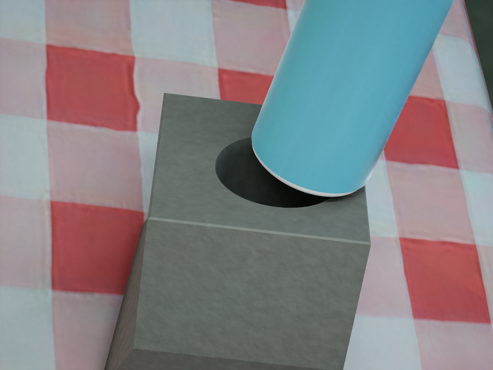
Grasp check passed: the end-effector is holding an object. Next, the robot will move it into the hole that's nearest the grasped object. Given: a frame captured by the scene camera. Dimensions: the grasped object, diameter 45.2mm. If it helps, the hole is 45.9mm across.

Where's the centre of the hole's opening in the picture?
(277,171)

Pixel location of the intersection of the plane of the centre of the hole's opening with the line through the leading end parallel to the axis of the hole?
(305,173)

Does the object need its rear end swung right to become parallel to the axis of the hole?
no

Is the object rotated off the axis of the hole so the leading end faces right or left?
left

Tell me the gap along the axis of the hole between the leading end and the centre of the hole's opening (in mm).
6.1 mm

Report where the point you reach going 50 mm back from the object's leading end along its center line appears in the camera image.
(356,47)

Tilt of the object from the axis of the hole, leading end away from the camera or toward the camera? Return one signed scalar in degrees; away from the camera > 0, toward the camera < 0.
3

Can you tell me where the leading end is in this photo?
(307,159)

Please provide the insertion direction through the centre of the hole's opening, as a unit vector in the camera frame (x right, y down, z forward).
[-0.13, 0.82, 0.56]

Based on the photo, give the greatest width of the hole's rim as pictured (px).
127 px

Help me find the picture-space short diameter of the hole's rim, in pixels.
69 px

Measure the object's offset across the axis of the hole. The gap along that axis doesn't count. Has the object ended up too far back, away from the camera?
Yes

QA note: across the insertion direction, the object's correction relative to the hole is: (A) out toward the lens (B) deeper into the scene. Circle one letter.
A

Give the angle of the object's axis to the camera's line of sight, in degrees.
56°
